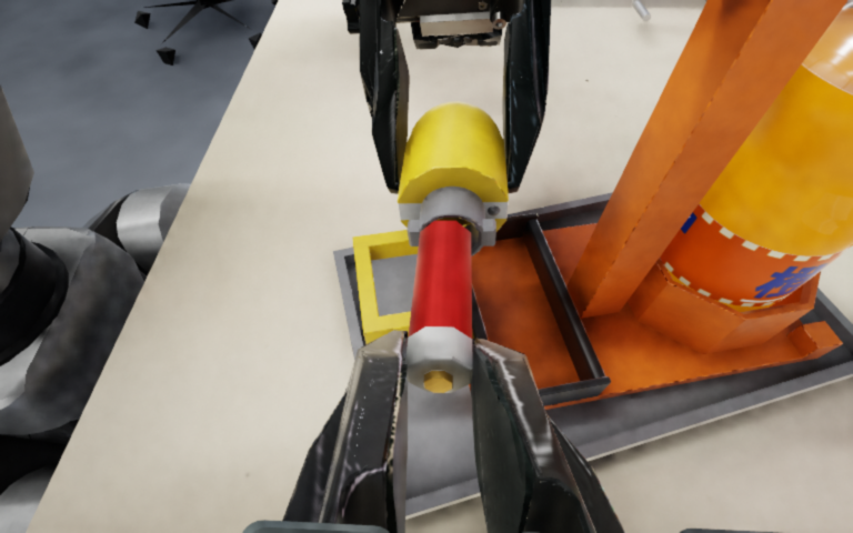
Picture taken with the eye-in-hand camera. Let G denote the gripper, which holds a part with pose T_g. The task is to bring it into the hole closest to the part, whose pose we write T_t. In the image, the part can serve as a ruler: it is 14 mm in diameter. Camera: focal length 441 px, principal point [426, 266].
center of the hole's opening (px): [451, 239]
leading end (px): [445, 238]
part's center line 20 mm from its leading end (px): [442, 291]
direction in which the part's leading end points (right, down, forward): [0.06, -0.71, 0.70]
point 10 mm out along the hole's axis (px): [450, 264]
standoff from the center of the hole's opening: 5 mm
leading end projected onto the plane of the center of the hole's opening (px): [446, 226]
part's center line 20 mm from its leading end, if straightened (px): [442, 296]

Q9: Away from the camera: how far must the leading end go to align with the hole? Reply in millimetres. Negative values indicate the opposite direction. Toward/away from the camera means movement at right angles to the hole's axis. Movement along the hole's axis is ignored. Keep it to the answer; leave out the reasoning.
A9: +5

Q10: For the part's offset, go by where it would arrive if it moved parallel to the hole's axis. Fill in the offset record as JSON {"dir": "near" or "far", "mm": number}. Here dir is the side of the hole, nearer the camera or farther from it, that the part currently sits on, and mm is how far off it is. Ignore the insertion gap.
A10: {"dir": "near", "mm": 5}

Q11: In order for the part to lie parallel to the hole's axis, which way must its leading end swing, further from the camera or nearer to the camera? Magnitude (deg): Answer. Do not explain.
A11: 5° nearer
